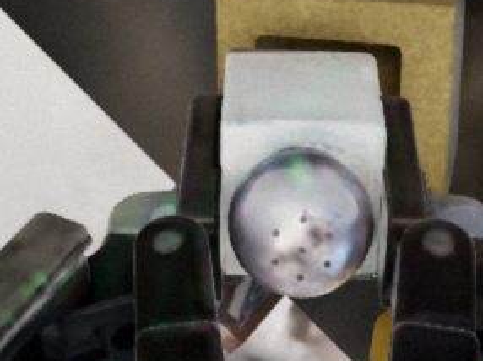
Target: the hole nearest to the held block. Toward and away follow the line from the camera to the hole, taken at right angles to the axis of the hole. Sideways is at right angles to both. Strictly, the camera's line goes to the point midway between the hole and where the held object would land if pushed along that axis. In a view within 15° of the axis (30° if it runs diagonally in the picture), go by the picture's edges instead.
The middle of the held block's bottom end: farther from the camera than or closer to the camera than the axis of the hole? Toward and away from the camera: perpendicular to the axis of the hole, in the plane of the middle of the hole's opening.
farther

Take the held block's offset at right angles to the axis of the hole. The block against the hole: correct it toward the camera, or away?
toward the camera

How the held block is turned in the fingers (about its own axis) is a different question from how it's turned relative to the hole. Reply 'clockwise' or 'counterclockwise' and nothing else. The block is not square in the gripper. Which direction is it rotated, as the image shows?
clockwise

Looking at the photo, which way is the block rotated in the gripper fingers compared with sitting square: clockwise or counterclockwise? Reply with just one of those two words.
clockwise

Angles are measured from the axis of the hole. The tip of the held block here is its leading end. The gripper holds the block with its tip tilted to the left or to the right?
The tip is tilted to the left.

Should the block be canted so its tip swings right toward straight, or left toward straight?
Right

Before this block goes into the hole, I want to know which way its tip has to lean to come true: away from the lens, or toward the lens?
Toward the lens

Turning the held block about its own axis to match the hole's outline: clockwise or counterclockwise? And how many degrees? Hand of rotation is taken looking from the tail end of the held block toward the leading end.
counterclockwise, 1°
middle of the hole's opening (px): (326, 109)
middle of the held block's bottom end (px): (297, 121)
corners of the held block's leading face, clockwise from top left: (227, 46), (375, 52), (367, 194), (222, 188)
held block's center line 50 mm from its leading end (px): (299, 190)
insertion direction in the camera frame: [0.24, -0.29, 0.93]
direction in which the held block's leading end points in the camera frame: [0.01, -0.16, 0.99]
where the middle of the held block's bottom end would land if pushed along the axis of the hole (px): (304, 109)
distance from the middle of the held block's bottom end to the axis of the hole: 0.53 cm
